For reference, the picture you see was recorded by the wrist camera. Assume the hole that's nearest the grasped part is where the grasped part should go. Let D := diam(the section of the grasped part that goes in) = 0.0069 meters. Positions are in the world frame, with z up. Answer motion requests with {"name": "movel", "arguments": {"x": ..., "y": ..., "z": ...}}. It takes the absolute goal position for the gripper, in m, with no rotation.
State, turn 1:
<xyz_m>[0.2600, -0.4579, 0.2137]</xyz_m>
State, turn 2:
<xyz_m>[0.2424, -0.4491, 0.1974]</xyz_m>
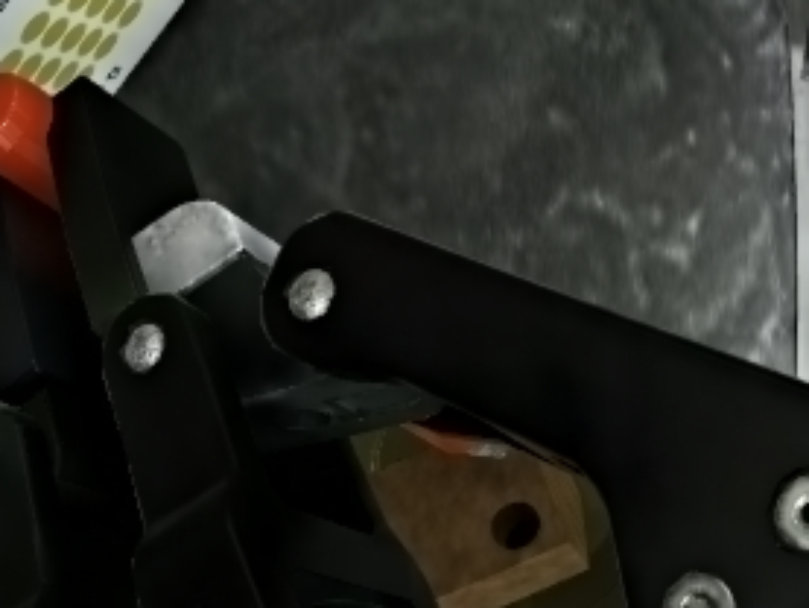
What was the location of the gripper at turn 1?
[0.2600, -0.4579, 0.2137]
